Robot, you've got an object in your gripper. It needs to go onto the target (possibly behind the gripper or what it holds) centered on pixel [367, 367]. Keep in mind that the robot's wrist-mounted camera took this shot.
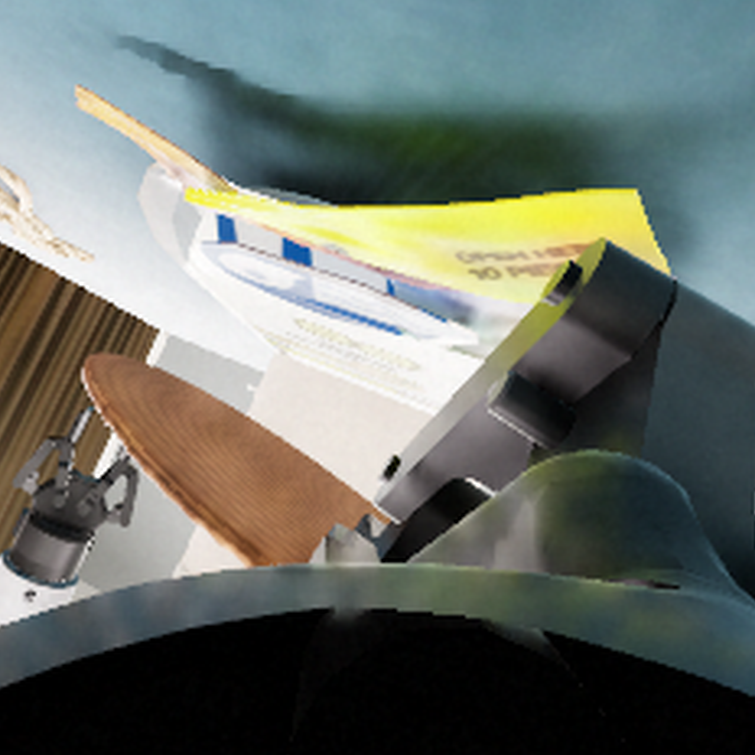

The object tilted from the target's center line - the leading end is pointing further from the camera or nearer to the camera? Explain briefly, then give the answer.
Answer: If it were straight, the object would be seen about 96° from end-on
It's seen about 100° from end-on
Its back end leans 100 - 96 = 4° further from the camera, so its leading end points nearer to the camera
Answer: Nearer

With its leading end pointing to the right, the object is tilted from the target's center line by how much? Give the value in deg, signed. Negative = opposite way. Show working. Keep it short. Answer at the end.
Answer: Leading end at (313, 497)
10 mm back along its center line: (295, 525)
If it were straight, that would be at (301, 529)
The difference has a component of 7.0 px to the left
At about 3.29 px/mm, that's 7.0 / 3.29 = 2.1 mm
Its back end leans asin(2.1 / 10) = 12° that way, so its leading end points to the right
Answer: 12
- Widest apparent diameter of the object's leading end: 583 px
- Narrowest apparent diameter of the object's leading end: 107 px
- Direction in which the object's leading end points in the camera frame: [0.56, -0.82, 0.12]
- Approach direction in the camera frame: [0.38, -0.90, 0.22]
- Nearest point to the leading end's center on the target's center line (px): (318, 497)
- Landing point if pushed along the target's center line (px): (363, 364)
